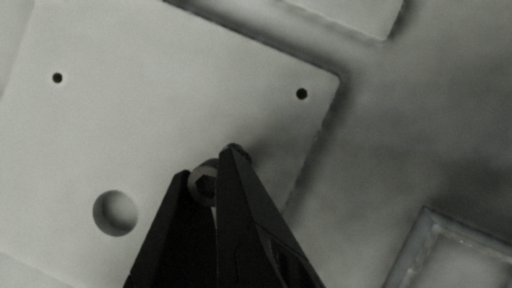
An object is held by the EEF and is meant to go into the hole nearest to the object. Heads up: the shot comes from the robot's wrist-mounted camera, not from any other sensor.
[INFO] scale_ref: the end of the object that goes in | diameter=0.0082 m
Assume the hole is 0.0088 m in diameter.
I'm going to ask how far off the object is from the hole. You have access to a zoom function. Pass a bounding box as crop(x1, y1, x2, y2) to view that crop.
crop(210, 120, 310, 220)
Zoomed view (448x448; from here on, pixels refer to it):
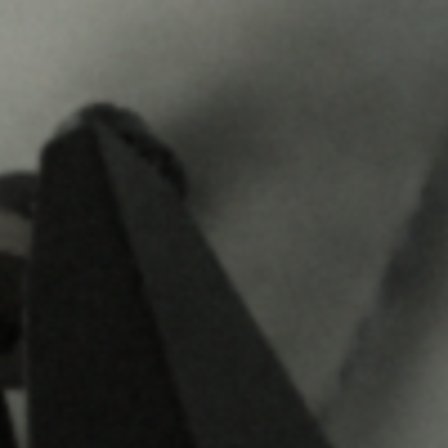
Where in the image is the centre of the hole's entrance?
(105, 161)
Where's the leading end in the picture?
(135, 181)
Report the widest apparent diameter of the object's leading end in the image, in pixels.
109 px
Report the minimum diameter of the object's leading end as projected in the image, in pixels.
98 px
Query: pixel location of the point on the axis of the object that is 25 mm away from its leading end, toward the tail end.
(6, 284)
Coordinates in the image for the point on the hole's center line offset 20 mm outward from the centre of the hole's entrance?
(53, 202)
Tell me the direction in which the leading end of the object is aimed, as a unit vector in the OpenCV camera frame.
[0.31, -0.24, 0.92]
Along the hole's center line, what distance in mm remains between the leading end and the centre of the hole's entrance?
Unclear when looking along the axis: roughly 0 to 8 mm. A side view would help.
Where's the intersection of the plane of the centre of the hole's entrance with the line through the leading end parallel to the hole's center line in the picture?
(142, 175)
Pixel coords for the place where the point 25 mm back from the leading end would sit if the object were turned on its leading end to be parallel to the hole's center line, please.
(70, 239)
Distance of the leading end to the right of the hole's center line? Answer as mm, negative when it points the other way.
2.9
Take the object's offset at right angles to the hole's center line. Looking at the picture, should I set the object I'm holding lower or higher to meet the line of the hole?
higher
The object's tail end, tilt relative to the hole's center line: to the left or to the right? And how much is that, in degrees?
Left, 10°
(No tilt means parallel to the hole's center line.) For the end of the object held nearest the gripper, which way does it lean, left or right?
left
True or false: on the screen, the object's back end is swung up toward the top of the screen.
False
